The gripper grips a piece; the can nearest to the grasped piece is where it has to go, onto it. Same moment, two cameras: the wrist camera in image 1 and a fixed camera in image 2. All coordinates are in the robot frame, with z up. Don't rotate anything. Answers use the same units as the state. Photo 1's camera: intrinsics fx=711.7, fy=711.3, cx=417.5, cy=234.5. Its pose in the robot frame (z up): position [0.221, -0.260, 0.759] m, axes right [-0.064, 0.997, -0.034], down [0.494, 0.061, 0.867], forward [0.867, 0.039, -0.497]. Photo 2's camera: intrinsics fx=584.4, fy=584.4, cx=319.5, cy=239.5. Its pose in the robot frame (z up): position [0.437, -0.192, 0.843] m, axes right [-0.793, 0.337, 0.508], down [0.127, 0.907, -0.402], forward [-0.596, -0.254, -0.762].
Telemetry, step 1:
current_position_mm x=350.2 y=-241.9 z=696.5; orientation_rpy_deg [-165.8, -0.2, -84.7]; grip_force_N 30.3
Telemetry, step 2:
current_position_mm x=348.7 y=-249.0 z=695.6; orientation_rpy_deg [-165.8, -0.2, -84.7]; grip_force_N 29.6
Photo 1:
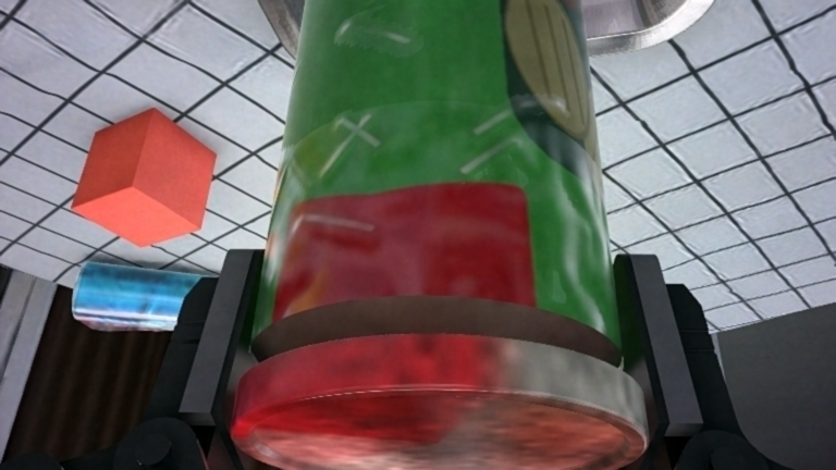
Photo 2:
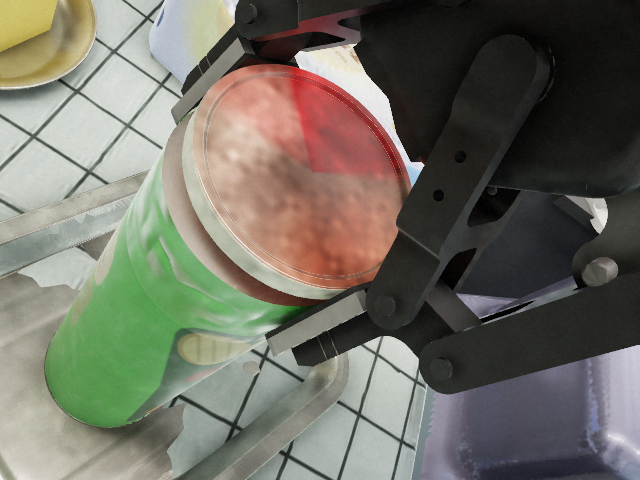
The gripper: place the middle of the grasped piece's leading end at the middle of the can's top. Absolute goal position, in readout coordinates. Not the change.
x=352.2 y=-249.5 z=686.8

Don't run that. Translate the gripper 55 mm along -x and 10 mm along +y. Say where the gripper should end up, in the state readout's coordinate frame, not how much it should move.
x=293.7 y=-239.0 z=695.6
